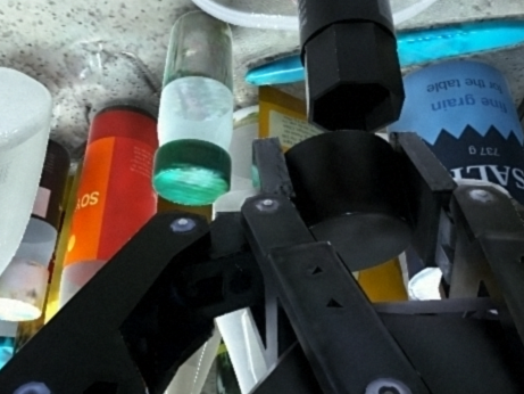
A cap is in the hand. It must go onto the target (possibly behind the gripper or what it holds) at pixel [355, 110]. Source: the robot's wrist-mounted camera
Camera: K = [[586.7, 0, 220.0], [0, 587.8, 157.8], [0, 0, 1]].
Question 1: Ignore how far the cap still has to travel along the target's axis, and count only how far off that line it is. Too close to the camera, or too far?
Too far.
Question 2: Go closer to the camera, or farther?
Closer.
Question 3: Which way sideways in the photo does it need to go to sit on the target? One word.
right
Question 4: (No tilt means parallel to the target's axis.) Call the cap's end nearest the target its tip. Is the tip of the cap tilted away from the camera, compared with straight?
Yes
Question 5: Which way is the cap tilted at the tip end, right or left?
Left
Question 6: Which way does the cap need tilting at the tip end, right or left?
Right
